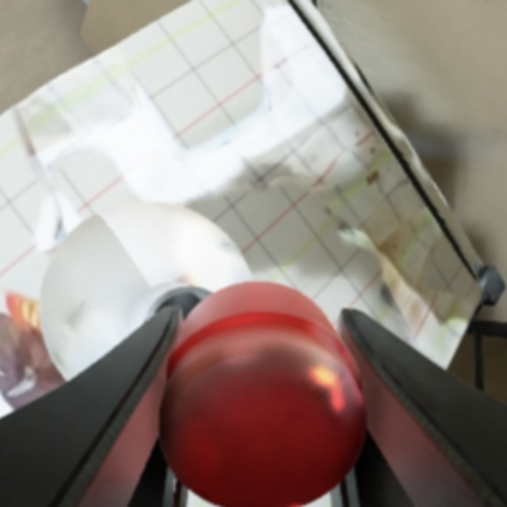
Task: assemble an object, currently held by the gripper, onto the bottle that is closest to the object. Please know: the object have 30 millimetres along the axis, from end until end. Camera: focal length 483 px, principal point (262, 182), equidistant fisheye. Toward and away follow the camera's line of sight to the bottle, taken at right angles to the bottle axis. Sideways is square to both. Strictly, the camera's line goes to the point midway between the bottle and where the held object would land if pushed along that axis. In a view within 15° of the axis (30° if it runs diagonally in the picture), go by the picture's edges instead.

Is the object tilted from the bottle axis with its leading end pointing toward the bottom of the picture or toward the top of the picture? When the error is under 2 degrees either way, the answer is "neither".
up
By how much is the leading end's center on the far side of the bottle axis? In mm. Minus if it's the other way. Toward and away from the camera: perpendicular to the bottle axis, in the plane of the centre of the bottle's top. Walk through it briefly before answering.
Leading end at (256, 356), bottle at (189, 333)
Gap along the axis ≈ 31.2 mm
Pushed straight on, it lands at (202, 331)
Its miss has a component of 10.2 px further from the camera
Scale that way ≈ 4.06 px/mm
Offset = 10.2 / 4.06 = 2.5 mm
=> 2.5
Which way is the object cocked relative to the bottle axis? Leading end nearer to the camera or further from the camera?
further
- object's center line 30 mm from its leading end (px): (264, 442)
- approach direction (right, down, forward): [-0.42, 0.14, 0.90]
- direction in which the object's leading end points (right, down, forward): [-0.04, 0.01, 1.00]
